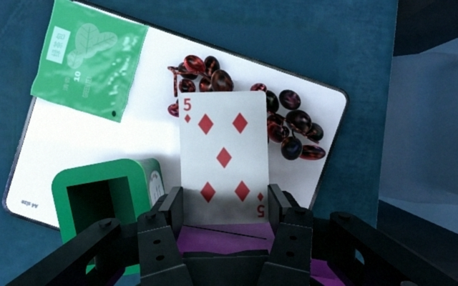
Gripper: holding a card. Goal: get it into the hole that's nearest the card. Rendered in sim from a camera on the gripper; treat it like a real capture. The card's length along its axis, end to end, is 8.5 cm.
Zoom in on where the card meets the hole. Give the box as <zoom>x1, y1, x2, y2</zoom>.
<zoom>90, 36, 340, 286</zoom>
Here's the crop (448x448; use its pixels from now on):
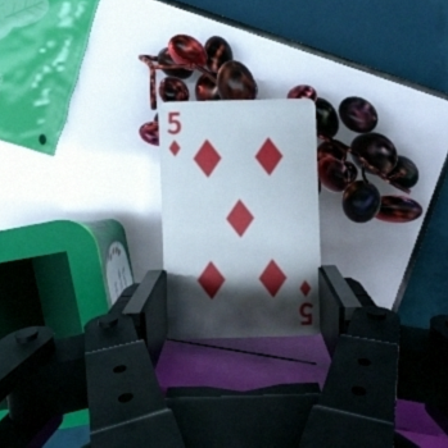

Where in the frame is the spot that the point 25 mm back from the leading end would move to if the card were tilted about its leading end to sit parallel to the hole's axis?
x=256, y=269

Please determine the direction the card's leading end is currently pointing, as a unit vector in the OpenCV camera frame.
[0.03, 1.00, 0.00]

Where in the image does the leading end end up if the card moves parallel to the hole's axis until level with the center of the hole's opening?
x=240, y=359

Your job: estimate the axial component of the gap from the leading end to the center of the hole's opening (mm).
8

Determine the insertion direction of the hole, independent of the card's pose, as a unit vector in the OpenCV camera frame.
[-0.17, 0.98, 0.05]

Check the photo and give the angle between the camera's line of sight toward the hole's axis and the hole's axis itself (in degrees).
66

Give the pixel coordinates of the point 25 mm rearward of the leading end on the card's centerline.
x=242, y=267

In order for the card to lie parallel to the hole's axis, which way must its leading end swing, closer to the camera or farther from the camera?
farther

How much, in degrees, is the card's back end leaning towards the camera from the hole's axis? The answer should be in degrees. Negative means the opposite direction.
-2

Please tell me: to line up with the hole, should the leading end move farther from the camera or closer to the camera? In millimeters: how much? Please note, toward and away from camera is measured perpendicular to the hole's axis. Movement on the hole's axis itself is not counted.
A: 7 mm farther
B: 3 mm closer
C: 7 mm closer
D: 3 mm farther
A

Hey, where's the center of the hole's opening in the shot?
x=241, y=351

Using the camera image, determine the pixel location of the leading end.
x=244, y=337
